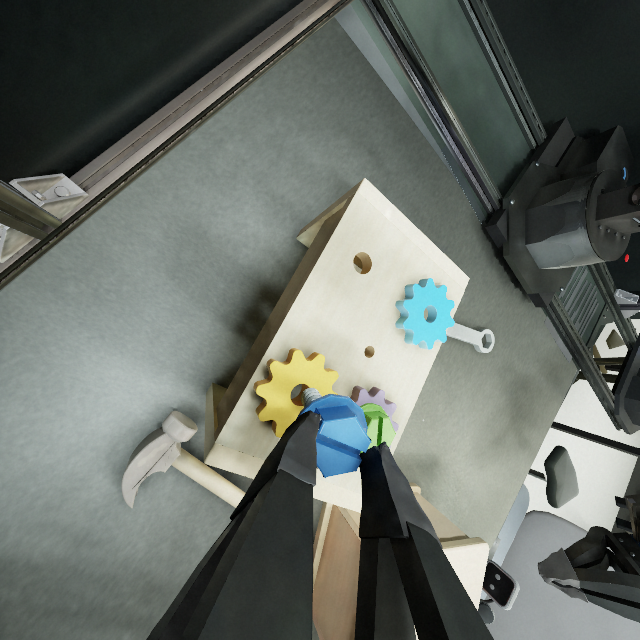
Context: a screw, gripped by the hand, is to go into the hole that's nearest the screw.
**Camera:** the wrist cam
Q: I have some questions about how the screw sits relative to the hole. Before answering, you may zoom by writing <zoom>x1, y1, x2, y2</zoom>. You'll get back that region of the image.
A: <zoom>260, 360, 360, 460</zoom>
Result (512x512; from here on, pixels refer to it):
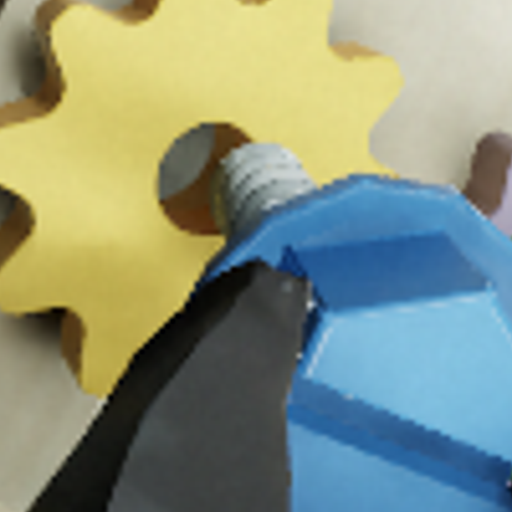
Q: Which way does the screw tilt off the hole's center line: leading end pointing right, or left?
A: right
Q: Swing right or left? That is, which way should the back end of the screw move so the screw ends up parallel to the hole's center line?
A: right
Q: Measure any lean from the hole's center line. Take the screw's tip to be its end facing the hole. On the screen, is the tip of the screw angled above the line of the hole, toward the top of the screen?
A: Yes
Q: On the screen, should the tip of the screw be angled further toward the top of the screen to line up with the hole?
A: No
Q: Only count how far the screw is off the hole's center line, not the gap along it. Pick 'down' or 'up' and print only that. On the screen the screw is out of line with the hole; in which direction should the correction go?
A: up
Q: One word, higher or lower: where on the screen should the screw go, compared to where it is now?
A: higher
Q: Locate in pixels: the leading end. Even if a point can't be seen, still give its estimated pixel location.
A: [252, 187]
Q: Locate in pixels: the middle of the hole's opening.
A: [210, 178]
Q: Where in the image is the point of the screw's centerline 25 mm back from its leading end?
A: [306, 276]
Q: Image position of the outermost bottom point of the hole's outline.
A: [210, 235]
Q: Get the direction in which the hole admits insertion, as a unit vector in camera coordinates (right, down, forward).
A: [-0.41, -0.03, 0.91]
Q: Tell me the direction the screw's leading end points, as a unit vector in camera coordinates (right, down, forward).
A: [-0.26, -0.08, 0.96]
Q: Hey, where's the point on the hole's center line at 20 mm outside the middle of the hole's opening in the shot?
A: [276, 234]
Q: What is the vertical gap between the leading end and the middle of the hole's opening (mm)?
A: 1.6
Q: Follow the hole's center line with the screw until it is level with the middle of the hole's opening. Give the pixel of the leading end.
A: [247, 183]
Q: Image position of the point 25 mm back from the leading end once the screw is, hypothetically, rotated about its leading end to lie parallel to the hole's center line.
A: [343, 260]
